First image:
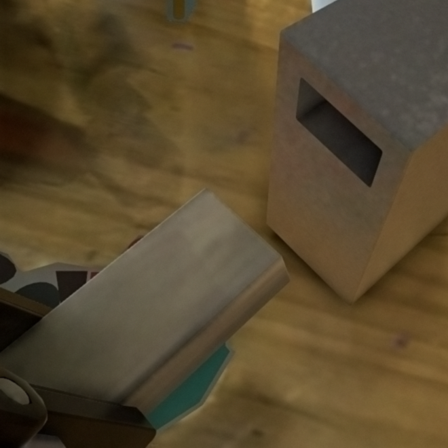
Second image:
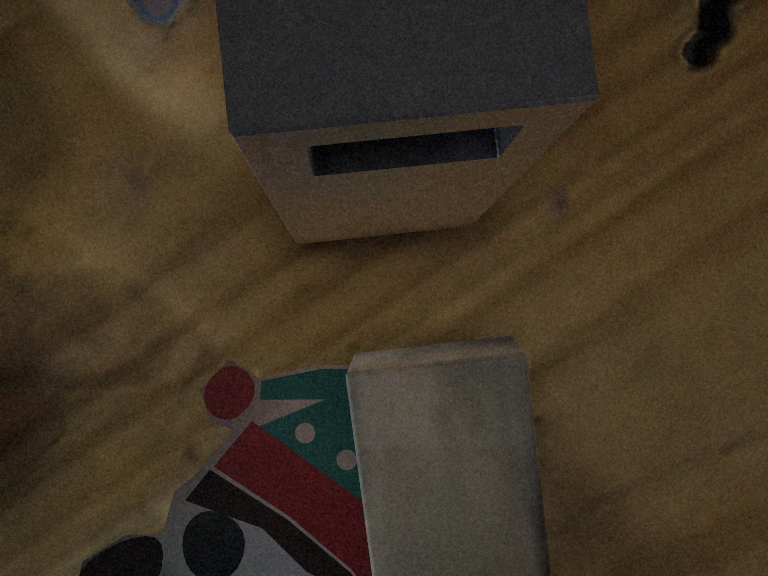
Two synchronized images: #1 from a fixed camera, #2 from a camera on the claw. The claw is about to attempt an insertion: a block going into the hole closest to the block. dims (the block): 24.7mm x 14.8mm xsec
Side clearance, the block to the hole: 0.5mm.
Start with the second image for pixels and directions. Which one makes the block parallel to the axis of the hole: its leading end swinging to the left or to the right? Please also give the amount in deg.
Right, 0.3°

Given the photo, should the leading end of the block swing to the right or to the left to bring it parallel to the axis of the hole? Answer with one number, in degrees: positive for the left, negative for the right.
-0.3

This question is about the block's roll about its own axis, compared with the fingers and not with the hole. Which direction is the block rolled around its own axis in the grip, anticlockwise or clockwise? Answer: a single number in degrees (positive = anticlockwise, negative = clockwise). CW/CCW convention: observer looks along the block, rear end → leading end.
-5.1

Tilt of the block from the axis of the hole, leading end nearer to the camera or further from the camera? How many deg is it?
Nearer, 9.3°

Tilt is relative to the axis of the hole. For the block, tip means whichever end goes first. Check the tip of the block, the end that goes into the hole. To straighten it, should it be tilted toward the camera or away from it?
Away from it

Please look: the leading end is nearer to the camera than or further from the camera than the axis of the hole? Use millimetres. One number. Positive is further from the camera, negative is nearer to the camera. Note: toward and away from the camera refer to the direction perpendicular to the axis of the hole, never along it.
15

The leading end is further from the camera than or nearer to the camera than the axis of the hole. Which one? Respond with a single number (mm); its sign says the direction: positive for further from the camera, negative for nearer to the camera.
15

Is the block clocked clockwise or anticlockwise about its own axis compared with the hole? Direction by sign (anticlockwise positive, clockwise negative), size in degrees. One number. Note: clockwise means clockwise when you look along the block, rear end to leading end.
5.6
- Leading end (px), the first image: (249, 234)
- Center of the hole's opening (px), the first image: (336, 133)
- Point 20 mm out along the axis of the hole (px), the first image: (267, 182)
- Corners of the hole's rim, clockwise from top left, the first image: (300, 76), (383, 151), (370, 188), (295, 118)
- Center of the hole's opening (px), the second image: (411, 152)
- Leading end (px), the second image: (434, 352)
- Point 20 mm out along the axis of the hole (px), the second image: (429, 309)
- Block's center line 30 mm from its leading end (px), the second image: (458, 552)
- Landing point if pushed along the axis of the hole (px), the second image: (413, 176)
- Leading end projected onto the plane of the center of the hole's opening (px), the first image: (333, 172)

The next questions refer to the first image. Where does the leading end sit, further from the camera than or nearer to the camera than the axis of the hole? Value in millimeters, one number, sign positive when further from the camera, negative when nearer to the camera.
13

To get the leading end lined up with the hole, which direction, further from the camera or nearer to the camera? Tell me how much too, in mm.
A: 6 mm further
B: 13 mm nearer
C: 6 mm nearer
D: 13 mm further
B

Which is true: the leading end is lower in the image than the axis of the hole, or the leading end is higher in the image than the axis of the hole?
Lower
